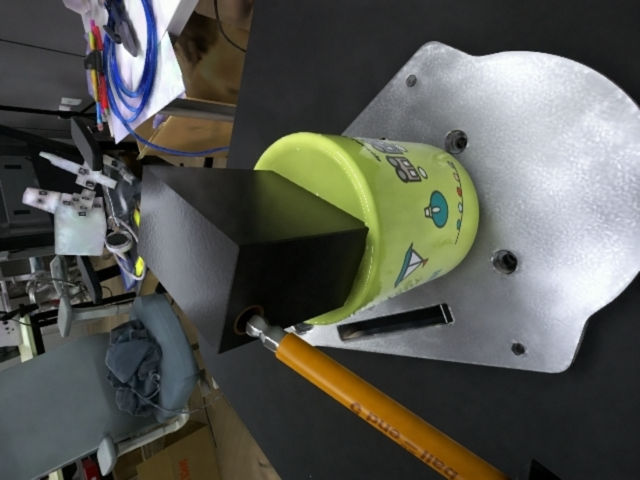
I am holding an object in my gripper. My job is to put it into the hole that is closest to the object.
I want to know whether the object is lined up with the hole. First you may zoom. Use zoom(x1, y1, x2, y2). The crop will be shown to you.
zoom(200, 250, 320, 370)
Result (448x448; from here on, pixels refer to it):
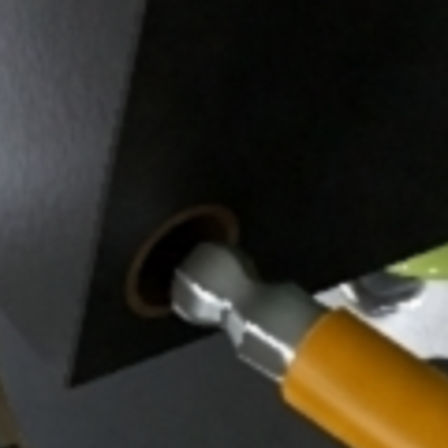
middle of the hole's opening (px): (183, 261)

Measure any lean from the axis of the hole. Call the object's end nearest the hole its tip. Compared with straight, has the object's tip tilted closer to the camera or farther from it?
Closer to the camera.

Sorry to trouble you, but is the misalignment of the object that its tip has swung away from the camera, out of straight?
No
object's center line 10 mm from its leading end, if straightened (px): (269, 349)
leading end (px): (190, 267)
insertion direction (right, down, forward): [-0.68, -0.45, 0.58]
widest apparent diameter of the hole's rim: 115 px
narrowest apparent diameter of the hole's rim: 64 px
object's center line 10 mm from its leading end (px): (295, 339)
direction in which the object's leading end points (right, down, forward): [-0.83, -0.46, 0.31]

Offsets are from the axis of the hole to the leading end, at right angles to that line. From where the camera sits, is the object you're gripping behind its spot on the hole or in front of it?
In front

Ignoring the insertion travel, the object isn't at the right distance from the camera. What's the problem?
It's too close to the camera.
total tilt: 18°
